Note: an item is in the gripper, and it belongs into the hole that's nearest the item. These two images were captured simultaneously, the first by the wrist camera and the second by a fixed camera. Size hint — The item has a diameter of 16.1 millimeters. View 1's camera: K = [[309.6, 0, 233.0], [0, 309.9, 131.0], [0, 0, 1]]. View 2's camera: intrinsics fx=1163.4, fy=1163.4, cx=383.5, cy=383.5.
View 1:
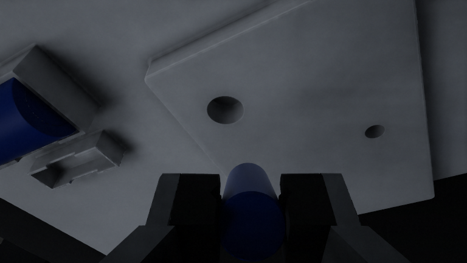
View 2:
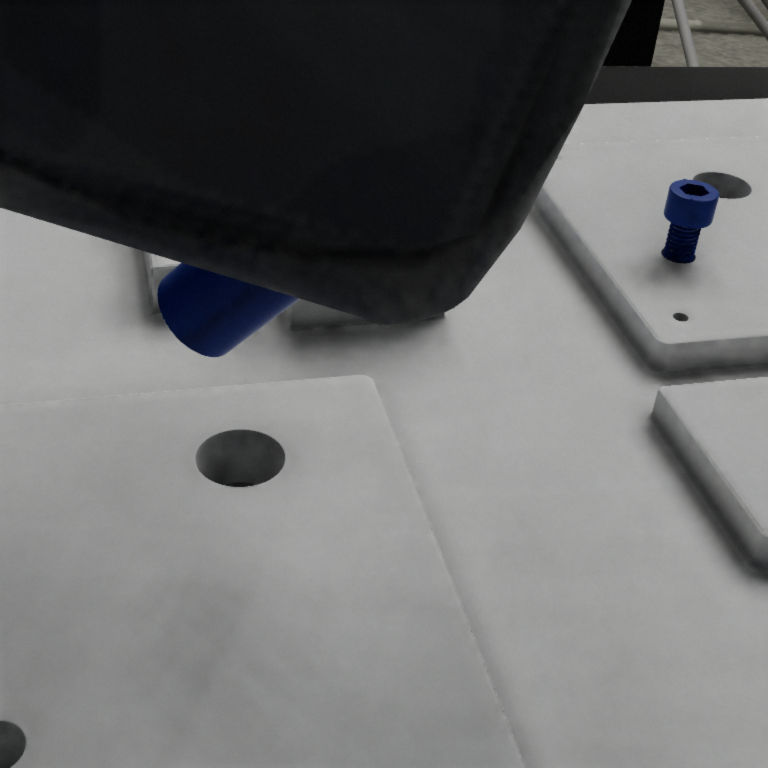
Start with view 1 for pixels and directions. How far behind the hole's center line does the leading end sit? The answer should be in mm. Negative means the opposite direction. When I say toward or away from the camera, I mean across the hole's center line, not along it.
4.2

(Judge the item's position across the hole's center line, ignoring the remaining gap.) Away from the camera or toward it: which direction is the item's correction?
Toward the camera.

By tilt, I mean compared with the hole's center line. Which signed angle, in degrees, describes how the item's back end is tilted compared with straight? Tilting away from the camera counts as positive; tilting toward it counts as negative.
-43°

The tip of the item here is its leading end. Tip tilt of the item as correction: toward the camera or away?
As correction, the tip should be tilted 43° toward the camera.

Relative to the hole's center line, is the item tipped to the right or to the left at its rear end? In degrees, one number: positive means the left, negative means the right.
1
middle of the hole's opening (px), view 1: (225, 110)
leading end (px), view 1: (247, 183)
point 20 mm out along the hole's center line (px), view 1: (223, 142)
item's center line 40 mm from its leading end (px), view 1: (250, 215)
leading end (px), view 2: (195, 315)
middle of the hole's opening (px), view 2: (240, 457)
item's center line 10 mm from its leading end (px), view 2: (234, 285)
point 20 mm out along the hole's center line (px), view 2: (239, 371)
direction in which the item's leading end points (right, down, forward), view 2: [-0.72, 0.47, 0.52]
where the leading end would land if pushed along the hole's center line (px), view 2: (200, 485)
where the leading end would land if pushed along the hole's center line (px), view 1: (246, 118)
